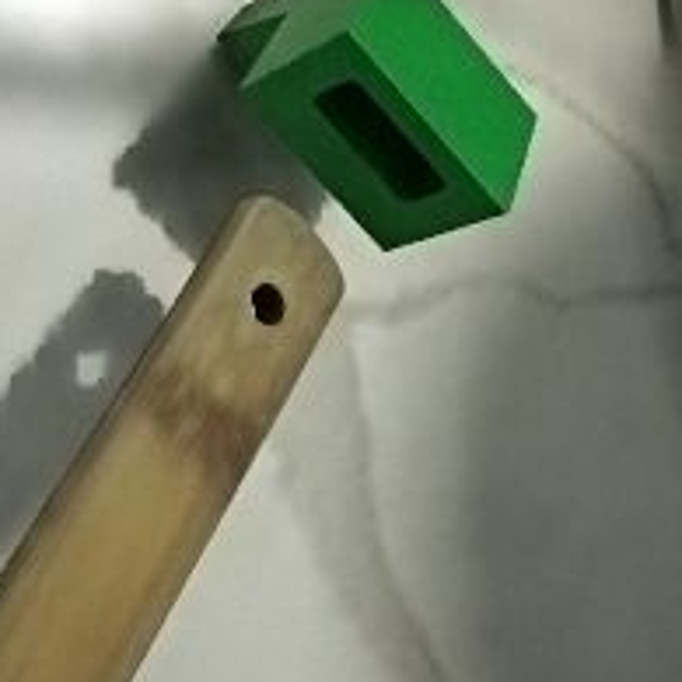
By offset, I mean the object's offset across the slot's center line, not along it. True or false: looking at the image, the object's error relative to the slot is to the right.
False
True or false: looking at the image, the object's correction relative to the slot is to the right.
True
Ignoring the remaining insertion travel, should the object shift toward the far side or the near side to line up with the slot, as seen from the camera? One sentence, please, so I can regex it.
It should shift toward the near side.
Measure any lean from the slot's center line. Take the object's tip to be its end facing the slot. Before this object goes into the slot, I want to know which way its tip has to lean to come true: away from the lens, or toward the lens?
Away from the lens
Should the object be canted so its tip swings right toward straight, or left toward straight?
Left
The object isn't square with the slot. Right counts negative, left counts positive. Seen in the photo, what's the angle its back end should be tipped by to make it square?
-4°
